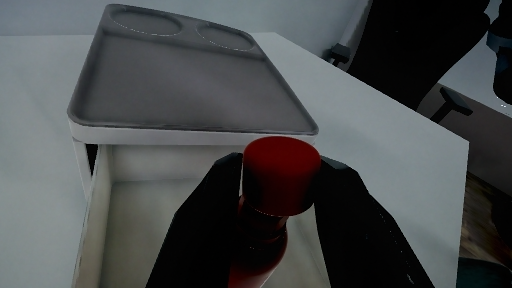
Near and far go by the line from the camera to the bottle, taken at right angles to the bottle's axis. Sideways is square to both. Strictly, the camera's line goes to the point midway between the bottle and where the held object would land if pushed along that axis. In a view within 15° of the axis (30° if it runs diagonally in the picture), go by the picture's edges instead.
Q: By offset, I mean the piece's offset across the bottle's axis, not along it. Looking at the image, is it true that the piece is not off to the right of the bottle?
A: No
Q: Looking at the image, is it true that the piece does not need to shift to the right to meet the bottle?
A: Yes
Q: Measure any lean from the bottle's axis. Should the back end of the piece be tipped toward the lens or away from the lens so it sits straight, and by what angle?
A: Toward the lens, 7°
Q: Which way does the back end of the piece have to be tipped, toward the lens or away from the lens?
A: Toward the lens
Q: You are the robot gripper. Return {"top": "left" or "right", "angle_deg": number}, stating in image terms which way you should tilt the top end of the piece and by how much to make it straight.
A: {"top": "right", "angle_deg": 19}
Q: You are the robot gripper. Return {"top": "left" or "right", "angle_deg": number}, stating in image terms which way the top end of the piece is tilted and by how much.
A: {"top": "left", "angle_deg": 19}
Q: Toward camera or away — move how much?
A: 5.5 mm away from the camera.
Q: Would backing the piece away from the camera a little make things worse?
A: No
